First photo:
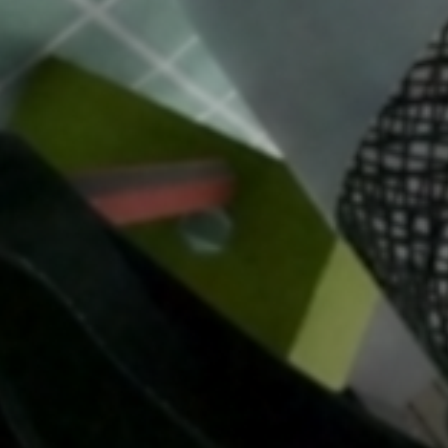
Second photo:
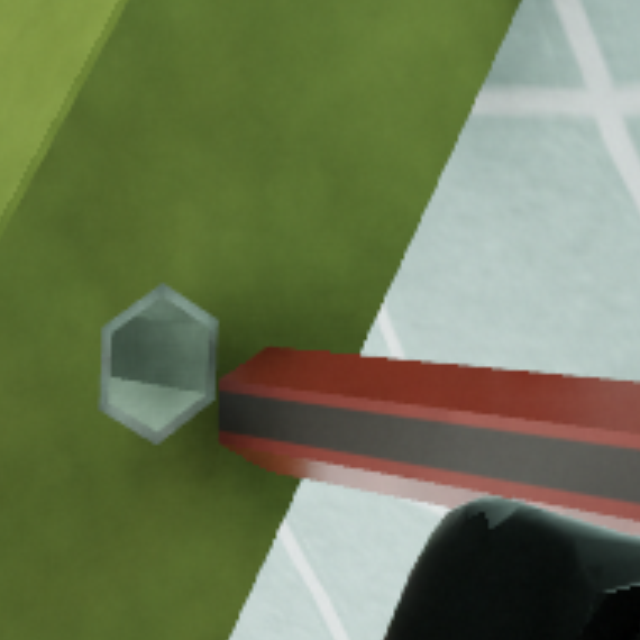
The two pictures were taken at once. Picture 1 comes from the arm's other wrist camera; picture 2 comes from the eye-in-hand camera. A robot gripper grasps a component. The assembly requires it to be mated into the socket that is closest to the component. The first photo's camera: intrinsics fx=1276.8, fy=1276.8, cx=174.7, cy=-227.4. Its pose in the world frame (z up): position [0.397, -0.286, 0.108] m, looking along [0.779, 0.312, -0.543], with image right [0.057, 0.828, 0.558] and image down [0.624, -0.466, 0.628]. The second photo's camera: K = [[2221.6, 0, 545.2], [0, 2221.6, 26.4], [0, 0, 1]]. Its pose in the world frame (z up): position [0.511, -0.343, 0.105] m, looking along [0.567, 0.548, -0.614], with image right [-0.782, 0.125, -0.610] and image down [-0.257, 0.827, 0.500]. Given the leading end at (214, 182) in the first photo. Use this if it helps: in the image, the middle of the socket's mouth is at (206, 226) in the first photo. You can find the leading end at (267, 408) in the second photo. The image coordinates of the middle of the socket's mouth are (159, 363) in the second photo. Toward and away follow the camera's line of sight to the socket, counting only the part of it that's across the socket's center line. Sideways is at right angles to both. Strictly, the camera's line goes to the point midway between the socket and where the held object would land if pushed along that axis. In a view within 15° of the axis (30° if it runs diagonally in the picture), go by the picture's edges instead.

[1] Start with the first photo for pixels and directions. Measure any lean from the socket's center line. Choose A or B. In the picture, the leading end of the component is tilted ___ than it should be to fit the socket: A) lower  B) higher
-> B
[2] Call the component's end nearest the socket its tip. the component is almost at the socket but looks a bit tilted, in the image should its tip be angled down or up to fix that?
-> its tip should be angled down.
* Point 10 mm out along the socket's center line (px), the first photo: (187, 217)
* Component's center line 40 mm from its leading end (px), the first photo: (119, 195)
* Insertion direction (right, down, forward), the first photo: [0.31, 0.45, 0.84]
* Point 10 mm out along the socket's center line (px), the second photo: (255, 379)
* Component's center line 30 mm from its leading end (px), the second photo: (513, 445)
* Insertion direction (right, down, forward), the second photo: [-0.70, 0.01, 0.71]
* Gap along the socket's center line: 3.5 mm
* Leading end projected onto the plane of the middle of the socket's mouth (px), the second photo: (235, 402)
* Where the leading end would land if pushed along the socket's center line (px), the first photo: (220, 186)
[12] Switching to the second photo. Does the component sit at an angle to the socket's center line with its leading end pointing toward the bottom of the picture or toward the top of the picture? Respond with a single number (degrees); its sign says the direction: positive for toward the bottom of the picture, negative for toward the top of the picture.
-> 1
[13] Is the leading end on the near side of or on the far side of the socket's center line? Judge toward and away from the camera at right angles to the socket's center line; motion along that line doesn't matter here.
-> Far side
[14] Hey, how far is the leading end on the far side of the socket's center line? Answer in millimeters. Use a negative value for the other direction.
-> 6.5
